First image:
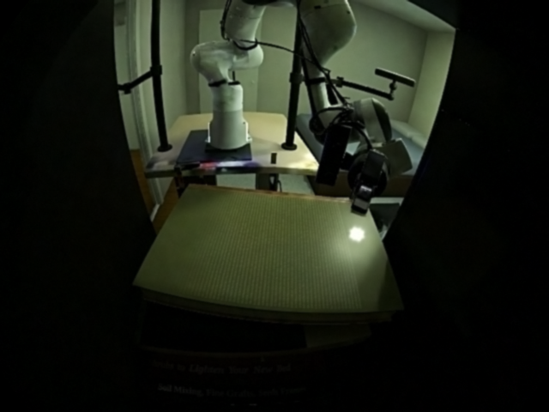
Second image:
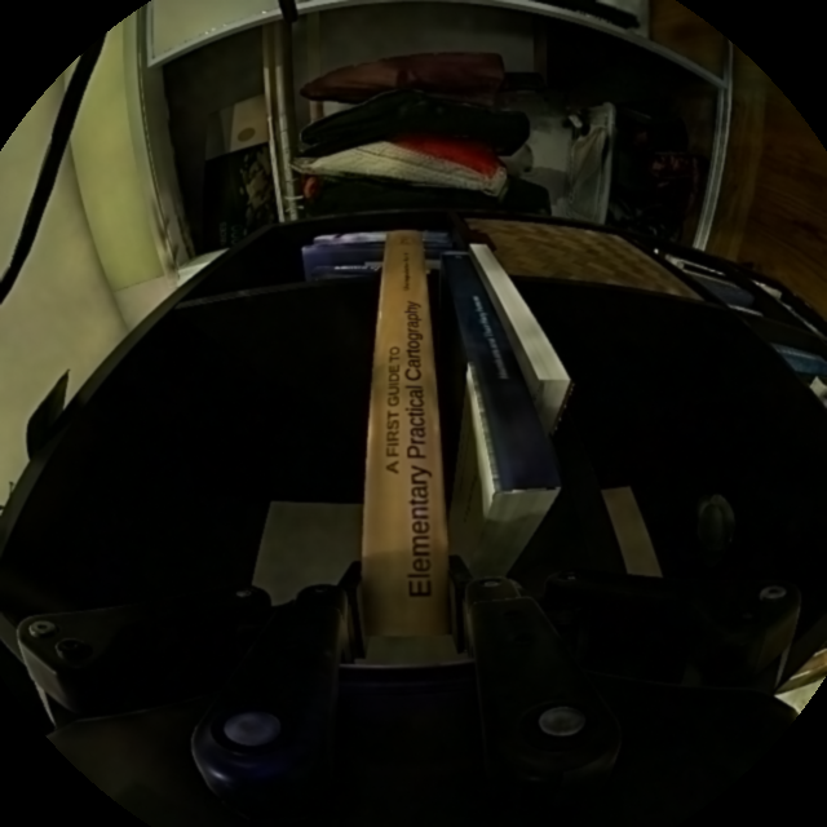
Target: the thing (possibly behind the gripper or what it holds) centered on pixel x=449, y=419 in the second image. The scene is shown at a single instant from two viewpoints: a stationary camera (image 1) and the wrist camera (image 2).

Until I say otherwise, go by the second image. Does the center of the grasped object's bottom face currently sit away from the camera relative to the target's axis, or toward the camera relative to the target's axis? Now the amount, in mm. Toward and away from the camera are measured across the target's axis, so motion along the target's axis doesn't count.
30.0 mm toward
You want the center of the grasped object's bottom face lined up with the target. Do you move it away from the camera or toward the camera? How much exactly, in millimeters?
30.0 mm away
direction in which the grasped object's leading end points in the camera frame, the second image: [1.00, -0.02, 0.00]
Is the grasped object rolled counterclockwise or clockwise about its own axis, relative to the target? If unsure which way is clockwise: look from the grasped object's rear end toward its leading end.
clockwise
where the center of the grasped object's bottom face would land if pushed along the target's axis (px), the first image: [271, 261]
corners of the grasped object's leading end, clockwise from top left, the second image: [422, 231], [453, 634], [431, 629], [421, 377]
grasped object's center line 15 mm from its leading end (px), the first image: [273, 243]
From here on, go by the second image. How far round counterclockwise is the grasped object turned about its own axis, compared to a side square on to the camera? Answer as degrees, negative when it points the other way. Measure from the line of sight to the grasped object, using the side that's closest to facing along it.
33
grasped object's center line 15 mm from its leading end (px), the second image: [405, 432]
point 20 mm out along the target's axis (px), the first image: [249, 263]
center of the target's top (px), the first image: [249, 273]
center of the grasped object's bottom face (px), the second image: [429, 431]
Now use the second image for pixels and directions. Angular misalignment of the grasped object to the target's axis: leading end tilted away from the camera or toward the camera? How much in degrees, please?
1° away
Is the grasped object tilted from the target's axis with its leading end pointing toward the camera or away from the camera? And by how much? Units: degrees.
1° away
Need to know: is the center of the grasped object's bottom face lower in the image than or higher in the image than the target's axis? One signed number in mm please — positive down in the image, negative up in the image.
7.9
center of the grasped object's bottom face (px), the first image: [272, 252]
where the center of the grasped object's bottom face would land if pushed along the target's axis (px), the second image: [453, 431]
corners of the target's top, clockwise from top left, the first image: [166, 219], [329, 218], [372, 334], [132, 343]
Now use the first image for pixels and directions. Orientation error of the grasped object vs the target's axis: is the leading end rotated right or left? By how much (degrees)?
0°
